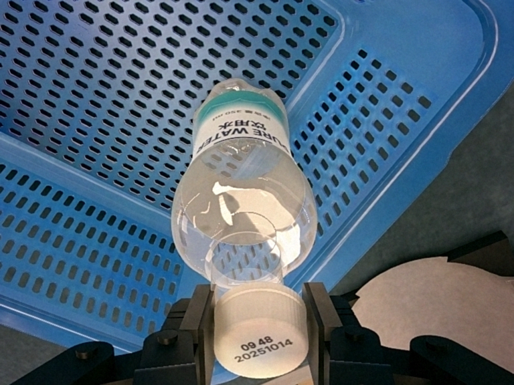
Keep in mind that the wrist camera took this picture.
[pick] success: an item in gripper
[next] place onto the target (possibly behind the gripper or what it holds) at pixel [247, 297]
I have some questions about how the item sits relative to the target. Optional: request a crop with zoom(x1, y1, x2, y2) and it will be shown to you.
zoom(180, 205, 360, 385)
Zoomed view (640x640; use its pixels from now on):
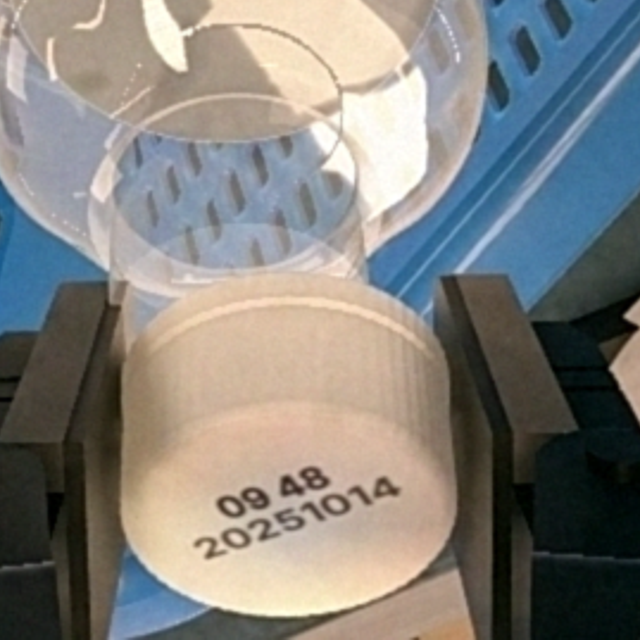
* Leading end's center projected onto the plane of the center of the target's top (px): [283, 364]
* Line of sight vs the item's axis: 50 degrees
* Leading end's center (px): [284, 385]
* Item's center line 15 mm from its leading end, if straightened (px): [294, 516]
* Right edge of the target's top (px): [375, 318]
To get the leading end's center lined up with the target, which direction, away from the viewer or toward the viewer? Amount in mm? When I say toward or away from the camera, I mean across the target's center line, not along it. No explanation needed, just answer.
Toward, 5.1 mm
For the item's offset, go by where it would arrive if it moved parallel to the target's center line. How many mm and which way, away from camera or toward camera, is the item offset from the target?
5.1 mm away from the camera.
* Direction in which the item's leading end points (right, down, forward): [-0.02, -0.57, 0.82]
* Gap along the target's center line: 2.7 mm
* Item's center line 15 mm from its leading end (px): [289, 525]
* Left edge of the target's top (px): [105, 335]
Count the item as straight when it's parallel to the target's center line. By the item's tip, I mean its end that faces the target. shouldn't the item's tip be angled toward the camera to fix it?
no
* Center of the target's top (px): [240, 326]
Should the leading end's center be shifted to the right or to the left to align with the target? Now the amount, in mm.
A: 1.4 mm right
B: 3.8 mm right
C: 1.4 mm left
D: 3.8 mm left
D
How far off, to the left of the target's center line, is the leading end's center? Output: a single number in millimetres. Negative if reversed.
-3.8
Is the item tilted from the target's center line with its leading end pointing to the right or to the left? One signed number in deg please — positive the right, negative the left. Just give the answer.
2
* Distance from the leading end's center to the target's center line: 6.3 mm
